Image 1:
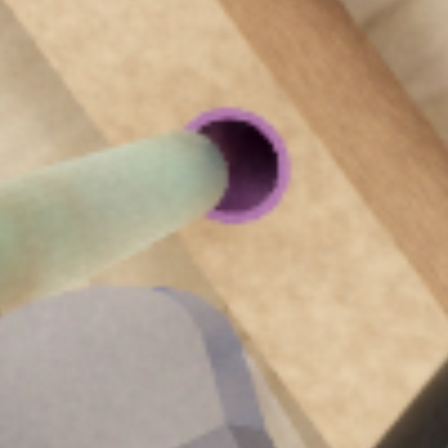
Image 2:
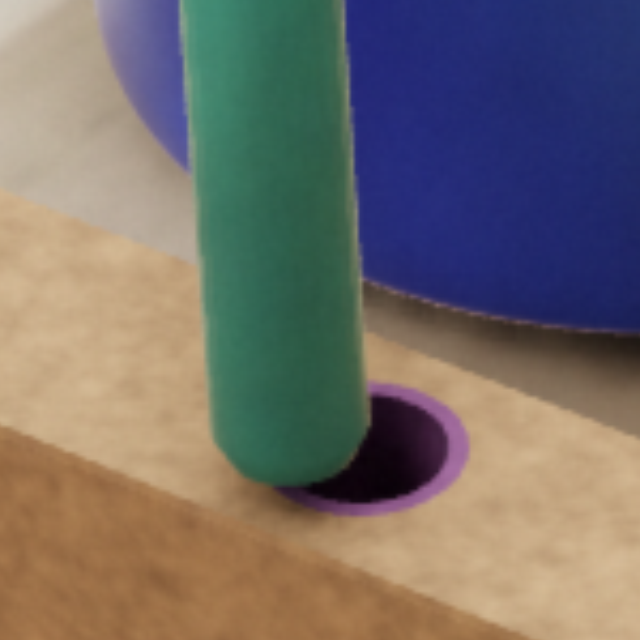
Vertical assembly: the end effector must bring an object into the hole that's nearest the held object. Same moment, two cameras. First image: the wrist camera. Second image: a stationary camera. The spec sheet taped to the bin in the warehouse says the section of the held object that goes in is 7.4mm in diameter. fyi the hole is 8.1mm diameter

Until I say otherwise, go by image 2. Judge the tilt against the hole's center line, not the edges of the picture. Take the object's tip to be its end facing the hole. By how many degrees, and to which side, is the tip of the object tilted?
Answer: 2° to the right
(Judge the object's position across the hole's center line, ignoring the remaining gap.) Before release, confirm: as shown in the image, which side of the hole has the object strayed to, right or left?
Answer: Left
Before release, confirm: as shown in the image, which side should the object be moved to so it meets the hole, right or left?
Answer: Right
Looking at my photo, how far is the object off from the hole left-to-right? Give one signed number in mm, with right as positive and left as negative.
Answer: -3.2 mm
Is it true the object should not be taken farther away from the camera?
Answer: No
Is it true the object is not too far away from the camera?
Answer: Yes
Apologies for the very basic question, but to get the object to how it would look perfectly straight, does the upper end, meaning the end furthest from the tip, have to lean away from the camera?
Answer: No
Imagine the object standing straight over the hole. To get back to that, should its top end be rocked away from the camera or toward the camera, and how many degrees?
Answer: Toward the camera, 12 degrees.
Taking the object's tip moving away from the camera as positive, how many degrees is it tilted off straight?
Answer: -12°
